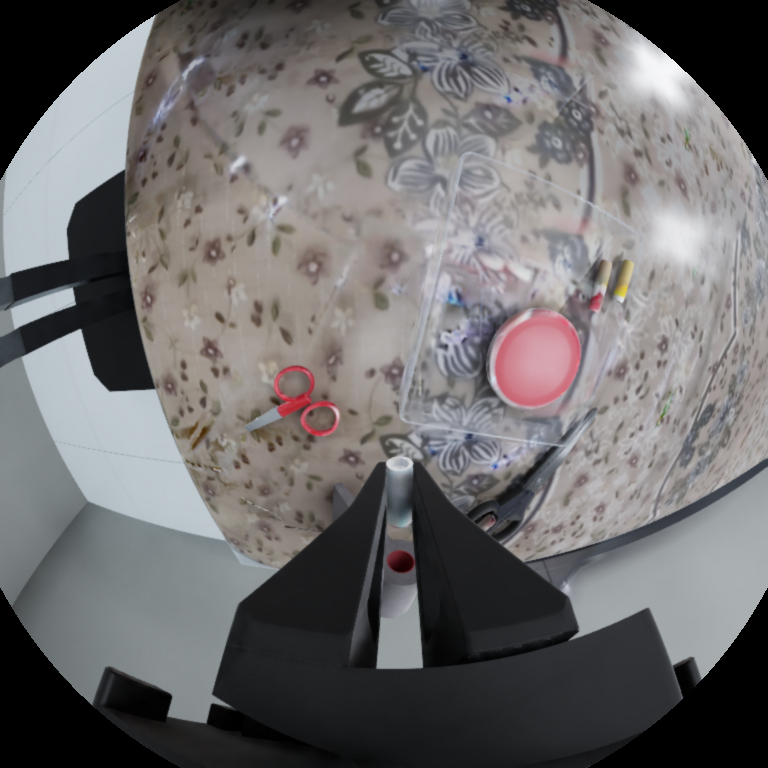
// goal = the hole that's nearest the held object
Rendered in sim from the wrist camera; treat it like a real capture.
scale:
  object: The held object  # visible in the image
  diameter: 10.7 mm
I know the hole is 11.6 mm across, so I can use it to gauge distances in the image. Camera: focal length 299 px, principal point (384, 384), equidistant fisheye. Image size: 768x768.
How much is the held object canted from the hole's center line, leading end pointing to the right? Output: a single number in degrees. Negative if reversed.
10
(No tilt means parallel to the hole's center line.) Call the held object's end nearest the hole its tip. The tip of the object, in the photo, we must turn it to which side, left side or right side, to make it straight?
left
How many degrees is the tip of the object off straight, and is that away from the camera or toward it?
3°, toward the camera
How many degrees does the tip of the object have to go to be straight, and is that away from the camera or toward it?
3°, away from the camera
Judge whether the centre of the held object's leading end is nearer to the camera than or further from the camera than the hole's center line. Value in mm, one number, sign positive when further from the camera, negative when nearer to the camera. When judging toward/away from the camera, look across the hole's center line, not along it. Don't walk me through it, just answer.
3.8
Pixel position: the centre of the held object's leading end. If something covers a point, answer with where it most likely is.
(399, 520)
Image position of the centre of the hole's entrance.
(401, 561)
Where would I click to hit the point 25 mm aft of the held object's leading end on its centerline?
(399, 470)
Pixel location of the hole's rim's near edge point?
(397, 571)
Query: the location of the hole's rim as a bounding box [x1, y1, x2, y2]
[388, 551, 413, 572]
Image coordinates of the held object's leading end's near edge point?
(396, 529)
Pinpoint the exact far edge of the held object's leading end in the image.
(402, 511)
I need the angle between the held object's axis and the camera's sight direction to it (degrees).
44 degrees
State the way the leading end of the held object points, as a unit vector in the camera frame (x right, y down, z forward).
[0.02, 0.94, 0.33]
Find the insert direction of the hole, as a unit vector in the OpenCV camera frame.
[-0.13, 0.90, 0.41]
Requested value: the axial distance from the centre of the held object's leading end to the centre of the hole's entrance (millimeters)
23.7 mm
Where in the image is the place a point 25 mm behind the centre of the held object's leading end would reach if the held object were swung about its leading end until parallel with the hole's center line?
(411, 475)
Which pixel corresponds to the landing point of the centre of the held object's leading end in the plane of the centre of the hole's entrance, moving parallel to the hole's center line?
(390, 551)
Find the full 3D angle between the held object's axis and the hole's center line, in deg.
10 degrees
